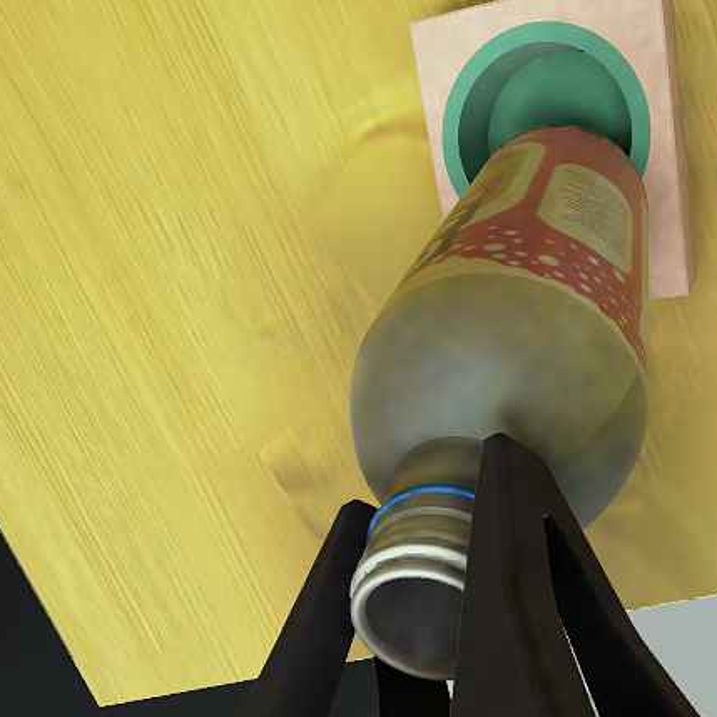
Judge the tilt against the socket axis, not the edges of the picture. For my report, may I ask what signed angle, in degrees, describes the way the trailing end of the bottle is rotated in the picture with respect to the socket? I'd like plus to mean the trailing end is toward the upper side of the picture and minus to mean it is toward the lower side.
-14°
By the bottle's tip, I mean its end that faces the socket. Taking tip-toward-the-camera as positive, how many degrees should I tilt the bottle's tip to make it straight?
6 degrees
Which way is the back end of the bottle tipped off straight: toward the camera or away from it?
The back end is tipped toward the camera.
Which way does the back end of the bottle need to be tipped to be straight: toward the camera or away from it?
The back end needs to be tipped away from the camera.
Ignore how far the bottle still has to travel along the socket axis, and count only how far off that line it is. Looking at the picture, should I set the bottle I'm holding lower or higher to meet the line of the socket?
higher
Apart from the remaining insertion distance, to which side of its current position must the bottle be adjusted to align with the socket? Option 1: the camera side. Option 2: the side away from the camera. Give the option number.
2
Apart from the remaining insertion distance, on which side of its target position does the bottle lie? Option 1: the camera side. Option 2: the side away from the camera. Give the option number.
1
